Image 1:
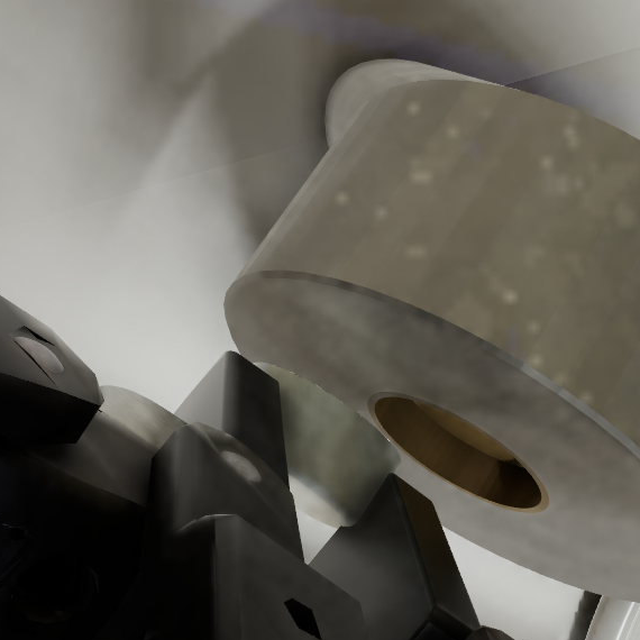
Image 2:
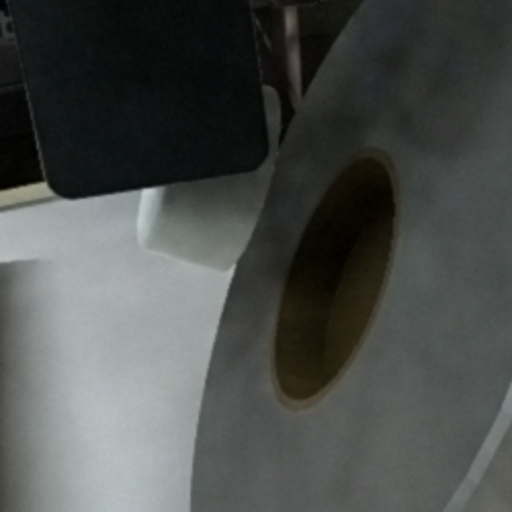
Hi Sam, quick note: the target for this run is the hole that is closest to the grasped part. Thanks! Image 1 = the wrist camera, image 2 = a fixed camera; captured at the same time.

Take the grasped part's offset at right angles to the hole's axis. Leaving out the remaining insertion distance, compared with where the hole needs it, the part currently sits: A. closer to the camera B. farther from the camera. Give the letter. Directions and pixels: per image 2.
B
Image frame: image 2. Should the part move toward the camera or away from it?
toward
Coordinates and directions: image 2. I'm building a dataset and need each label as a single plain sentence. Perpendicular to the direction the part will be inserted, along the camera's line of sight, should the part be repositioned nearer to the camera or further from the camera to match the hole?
It should be repositioned nearer to the camera.
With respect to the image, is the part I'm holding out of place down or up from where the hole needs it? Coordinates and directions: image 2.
up
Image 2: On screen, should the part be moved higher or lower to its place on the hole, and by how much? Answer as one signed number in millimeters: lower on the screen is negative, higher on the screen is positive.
-6.6 mm
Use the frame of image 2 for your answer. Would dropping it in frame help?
Yes
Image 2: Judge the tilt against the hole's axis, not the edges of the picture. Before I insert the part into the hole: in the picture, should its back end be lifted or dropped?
Lifted
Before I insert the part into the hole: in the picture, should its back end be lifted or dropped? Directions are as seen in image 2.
Lifted
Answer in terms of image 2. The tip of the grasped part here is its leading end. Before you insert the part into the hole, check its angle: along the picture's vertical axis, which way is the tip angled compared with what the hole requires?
Up
